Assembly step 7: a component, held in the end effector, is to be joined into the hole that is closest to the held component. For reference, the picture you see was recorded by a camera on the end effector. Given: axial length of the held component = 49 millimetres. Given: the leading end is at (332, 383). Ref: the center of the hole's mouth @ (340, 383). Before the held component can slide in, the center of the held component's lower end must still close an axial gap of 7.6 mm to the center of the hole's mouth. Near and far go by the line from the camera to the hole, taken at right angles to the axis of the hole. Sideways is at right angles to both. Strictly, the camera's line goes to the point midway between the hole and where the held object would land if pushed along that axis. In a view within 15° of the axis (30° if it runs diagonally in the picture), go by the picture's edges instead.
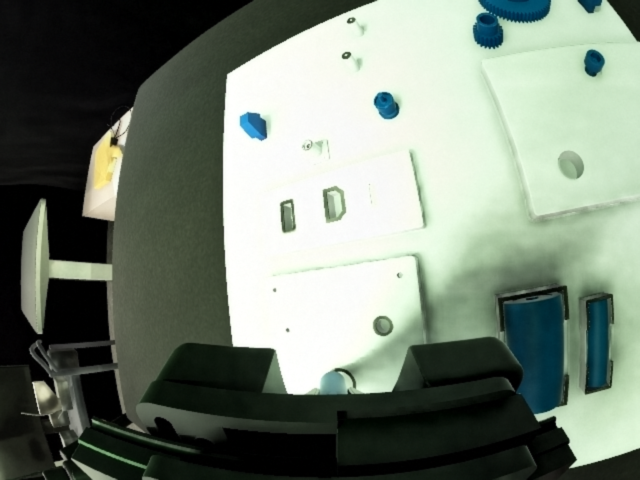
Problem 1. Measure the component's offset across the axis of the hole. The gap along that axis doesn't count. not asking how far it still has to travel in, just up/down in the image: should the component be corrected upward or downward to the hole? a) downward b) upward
a

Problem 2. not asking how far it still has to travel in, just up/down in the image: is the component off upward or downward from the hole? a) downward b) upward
b

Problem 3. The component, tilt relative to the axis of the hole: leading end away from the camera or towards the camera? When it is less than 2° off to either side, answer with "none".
away

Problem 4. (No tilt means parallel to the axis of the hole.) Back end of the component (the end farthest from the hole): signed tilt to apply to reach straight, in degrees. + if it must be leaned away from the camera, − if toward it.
24°

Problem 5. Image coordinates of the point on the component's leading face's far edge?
(323, 391)

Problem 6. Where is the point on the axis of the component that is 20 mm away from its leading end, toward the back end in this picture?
(333, 392)

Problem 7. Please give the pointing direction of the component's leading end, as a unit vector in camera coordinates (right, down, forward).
[0.03, 0.20, 0.98]

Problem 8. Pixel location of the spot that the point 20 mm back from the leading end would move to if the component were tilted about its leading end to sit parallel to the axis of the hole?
(317, 393)

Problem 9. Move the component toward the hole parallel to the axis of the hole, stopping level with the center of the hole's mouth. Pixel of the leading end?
(337, 379)
